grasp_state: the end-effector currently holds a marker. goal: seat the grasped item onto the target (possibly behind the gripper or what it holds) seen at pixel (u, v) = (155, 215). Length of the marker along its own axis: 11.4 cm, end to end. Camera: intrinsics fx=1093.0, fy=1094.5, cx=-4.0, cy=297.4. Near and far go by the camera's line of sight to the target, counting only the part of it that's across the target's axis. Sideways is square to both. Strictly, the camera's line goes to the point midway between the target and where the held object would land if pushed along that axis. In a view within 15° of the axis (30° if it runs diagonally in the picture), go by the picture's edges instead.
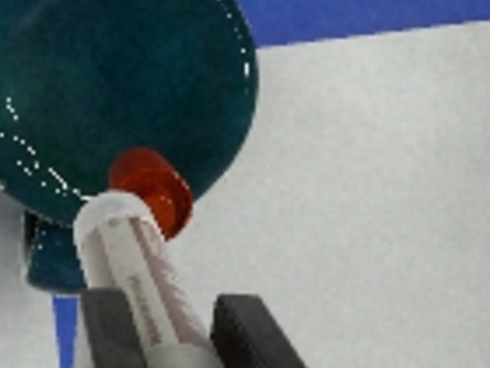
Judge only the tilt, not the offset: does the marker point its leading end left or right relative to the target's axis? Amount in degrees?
left, 1°
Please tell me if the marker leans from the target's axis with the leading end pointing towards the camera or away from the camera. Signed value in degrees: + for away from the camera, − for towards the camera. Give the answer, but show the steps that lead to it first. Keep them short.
If it were straight, the marker would be seen about 20° from end-on
It's seen about 19° from end-on
Its tail end leans 20 - 19 = 1° towards the camera, so its leading end points away from the camera
Answer: 1
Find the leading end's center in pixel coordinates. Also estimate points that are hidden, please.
x=114, y=229
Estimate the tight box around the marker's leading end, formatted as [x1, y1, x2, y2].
[73, 190, 154, 267]
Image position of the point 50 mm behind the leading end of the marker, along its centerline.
x=145, y=316
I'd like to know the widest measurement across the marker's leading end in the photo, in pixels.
81 px
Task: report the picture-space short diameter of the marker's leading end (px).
76 px
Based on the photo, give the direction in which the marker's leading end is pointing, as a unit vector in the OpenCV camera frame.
[-0.01, -0.37, 0.93]
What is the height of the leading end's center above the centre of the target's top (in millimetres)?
0.3 mm
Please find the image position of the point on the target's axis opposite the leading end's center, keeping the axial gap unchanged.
x=155, y=215
